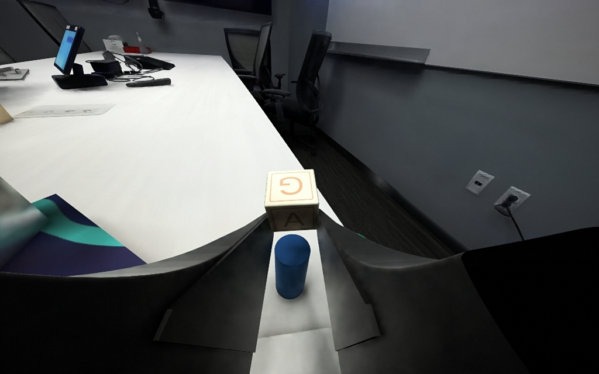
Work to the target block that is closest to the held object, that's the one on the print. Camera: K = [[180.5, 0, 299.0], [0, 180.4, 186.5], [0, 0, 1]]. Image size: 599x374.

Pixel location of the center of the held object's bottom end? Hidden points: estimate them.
(294, 213)
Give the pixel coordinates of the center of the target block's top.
(292, 248)
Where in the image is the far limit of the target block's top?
(293, 233)
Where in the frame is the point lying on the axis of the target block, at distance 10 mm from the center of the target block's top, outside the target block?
(293, 240)
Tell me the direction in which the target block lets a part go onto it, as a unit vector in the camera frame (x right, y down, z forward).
[-0.07, 0.79, 0.62]
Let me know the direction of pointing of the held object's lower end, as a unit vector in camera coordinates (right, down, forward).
[0.02, 0.67, 0.74]
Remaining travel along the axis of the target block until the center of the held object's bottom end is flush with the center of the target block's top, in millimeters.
33 mm
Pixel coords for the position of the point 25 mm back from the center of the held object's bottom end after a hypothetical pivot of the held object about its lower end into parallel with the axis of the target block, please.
(296, 185)
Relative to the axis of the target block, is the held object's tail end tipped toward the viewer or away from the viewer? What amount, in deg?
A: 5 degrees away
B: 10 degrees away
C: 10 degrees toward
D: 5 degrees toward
C
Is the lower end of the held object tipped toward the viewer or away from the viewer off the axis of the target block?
Away
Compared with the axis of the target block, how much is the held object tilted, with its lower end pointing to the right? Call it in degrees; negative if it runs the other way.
+5
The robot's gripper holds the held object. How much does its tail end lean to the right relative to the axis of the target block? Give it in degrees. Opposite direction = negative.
-5
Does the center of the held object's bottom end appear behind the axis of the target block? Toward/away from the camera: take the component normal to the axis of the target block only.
Yes
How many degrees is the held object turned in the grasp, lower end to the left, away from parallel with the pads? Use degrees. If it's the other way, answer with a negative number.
+2
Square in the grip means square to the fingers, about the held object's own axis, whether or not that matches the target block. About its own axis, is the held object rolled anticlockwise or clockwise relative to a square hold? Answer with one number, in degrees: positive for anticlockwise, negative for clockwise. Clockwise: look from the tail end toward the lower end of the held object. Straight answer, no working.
+2
